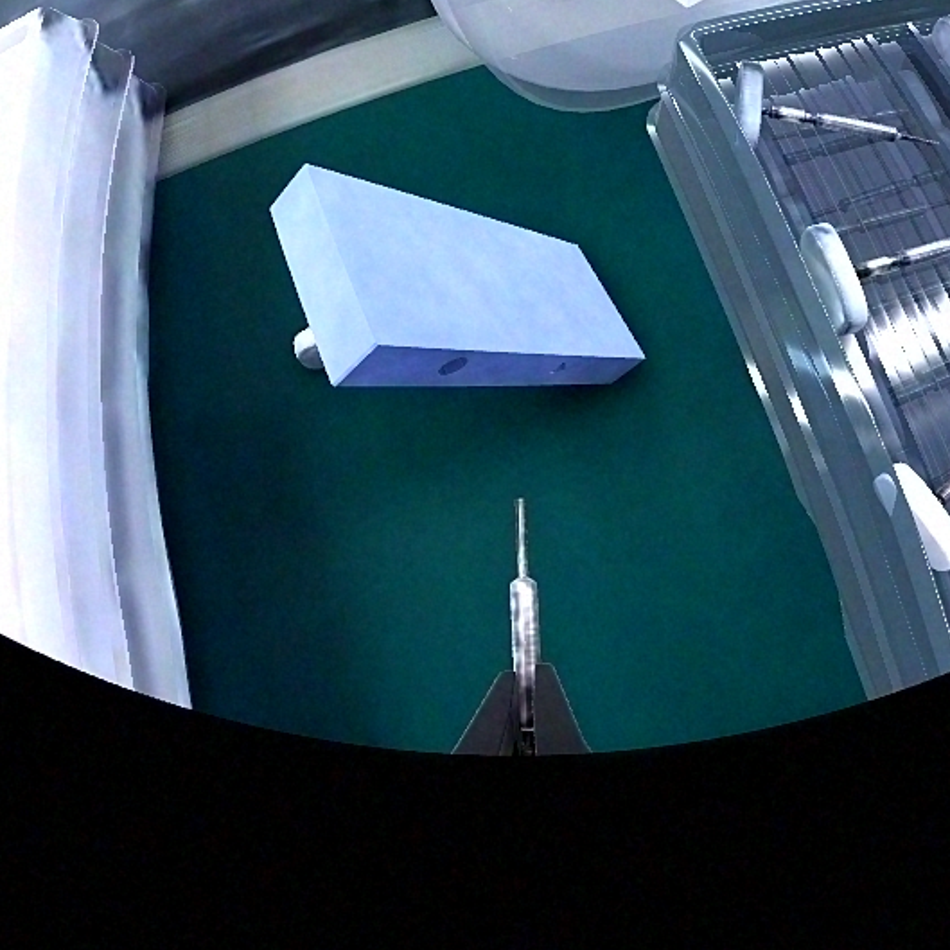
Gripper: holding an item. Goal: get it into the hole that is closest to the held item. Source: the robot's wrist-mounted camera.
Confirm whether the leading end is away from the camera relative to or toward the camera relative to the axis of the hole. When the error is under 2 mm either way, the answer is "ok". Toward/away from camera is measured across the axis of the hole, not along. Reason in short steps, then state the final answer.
Leading end at (519, 497), hole at (453, 366)
Gap along the axis ≈ 34.8 mm
Pushed straight in, it lands at (454, 366)
Its miss has a component of 0.2 px away from the camera
Scale that way ≈ 1.55 px/mm
Offset = 0.2 / 1.55 = 0.1 mm
Answer: ok

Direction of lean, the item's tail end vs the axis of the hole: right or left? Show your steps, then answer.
Leading end at (519, 497)
50 mm back along its center line: (530, 723)
If it were straight, that would be at (628, 696)
The difference has a component of 98.3 px left
At about 4.73 px/mm, that's 98.3 / 4.73 = 20.8 mm
Its tail end leans asin(20.8 / 50) = 25° that way, so its leading end points right
Answer: left

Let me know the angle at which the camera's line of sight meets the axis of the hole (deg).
69 degrees

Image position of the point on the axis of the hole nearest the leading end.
(519, 498)

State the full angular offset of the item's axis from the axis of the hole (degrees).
25 degrees
